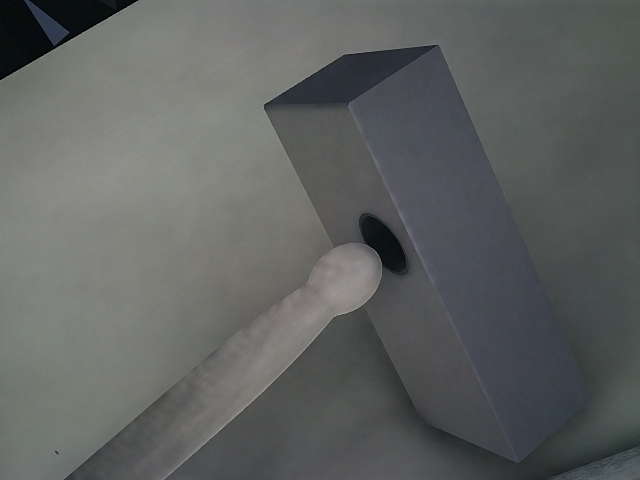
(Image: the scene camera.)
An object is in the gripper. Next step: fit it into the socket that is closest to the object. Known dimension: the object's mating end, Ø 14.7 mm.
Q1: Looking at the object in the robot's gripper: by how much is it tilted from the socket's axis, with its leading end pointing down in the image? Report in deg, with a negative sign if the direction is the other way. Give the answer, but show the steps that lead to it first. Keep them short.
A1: Leading end at [375, 252]
50 mm back along its center line: [213, 393]
If it were straight, that would be at [205, 375]
The difference has a component of 19.7 px down in the image
At about 4.52 px/mm, that's 19.7 / 4.52 = 4.4 mm
Its rear end leans asin(4.4 / 50) = 5° that way, so its leading end points up in the image
Final answer: -5
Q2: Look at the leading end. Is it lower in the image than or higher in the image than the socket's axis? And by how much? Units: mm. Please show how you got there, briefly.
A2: Leading end at [375, 252], socket at [383, 244]
Gap along the axis ≈ 2.7 mm
Pushed straight in, it lands at [383, 245]
Its miss has a component of 1.5 px down in the image
Scale that way ≈ 4.24 px/mm
Offset = 1.5 / 4.24 = 0.4 mm
Final answer: 0.4 mm lower
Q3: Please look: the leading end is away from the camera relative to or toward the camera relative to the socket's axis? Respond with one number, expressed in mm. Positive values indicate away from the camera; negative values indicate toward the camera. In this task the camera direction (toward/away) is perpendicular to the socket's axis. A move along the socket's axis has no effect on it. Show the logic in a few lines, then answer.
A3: Leading end at [375, 252], socket at [383, 244]
Gap along the axis ≈ 2.7 mm
Pushed straight in, it lands at [383, 245]
Its miss has a component of 0.5 px away from the camera
Scale that way ≈ 1.73 px/mm
Offset = 0.5 / 1.73 = 0.3 mm
Final answer: 0.3
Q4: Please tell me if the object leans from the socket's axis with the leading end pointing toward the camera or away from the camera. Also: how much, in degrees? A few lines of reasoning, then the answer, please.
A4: If it were straight, the object would be seen about 66° from end-on
It's seen about 76° from end-on
Its rear end leans 76 - 66 = 10° away from the camera, so its leading end points toward the camera
Final answer: 10° toward
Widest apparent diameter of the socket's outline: 66 px
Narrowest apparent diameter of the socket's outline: 27 px
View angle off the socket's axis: 66°
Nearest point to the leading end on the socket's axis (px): [375, 250]
